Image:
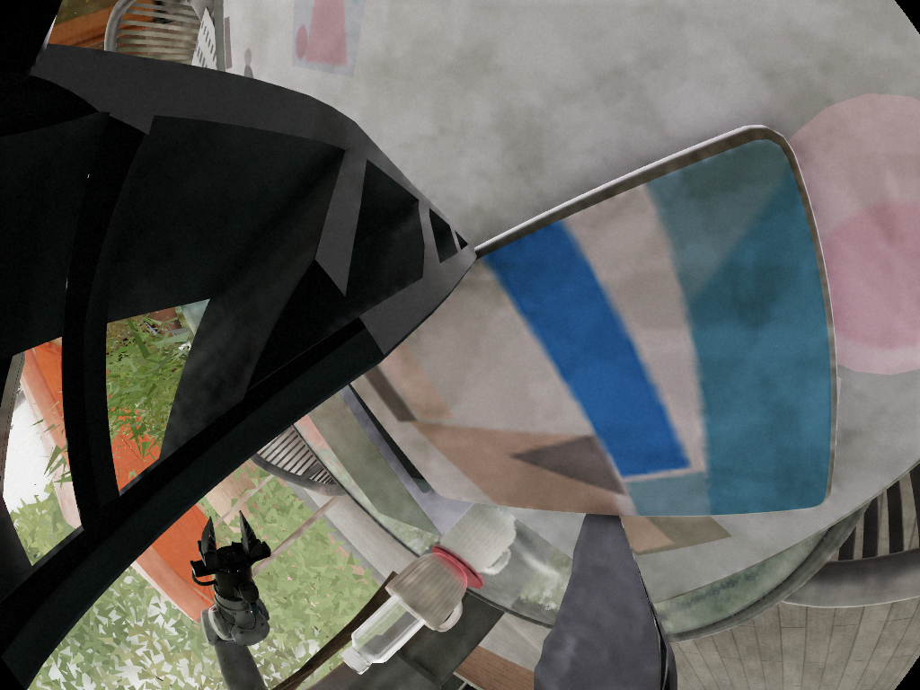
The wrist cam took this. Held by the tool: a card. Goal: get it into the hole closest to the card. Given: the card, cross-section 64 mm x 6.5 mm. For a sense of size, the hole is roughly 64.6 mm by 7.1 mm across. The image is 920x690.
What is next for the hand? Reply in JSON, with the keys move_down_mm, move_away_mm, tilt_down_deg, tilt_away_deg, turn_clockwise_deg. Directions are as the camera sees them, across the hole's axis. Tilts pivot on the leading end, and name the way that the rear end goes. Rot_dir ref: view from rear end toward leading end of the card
{"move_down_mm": -3.1, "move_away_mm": 0.1, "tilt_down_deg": -1, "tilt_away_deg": -6, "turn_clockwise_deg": 6}
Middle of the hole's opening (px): x=377, y=411
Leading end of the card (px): x=388, y=420
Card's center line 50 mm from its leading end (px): x=519, y=408
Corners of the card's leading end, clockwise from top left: x=318, y=341, x=334, y=329, x=448, y=482, x=438, y=496
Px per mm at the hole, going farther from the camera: 2.9
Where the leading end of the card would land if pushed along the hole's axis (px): x=378, y=420
